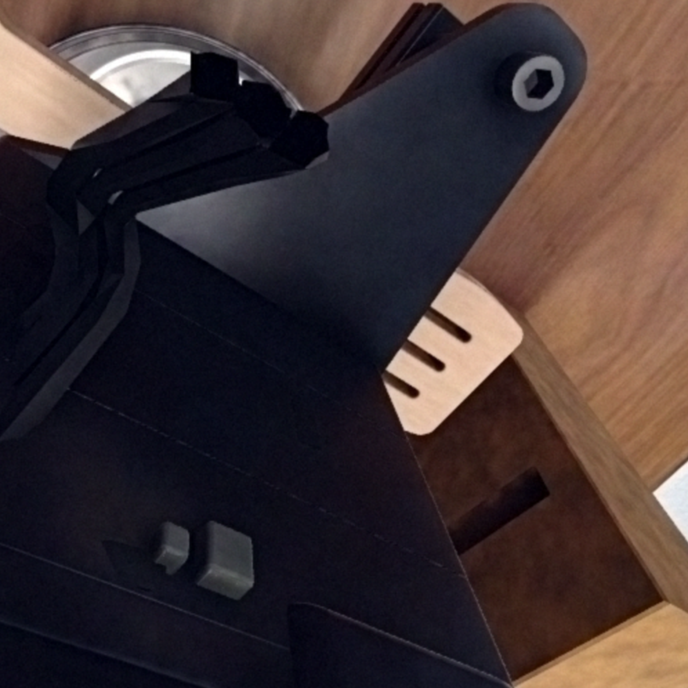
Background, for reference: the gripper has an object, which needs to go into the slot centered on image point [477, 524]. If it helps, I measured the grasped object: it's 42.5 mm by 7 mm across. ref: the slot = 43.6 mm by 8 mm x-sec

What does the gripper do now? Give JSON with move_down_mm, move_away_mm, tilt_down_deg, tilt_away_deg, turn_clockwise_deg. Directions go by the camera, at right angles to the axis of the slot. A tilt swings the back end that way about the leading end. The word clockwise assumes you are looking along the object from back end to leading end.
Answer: {"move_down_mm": 30.3, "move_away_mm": 2.9, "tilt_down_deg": 1, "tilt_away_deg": -2, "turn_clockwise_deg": 7}
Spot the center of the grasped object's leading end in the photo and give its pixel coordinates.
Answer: [470, 380]
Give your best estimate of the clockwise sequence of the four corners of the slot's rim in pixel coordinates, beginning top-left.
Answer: [414, 549], [534, 464], [550, 494], [422, 580]
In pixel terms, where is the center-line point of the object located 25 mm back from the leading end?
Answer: [398, 333]
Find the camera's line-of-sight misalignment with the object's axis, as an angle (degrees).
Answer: 47.8
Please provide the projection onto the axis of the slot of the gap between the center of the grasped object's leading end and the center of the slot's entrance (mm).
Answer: 24.3
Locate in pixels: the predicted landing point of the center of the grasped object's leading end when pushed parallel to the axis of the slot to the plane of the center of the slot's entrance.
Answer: [531, 420]
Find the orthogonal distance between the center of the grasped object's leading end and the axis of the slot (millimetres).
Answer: 30.5
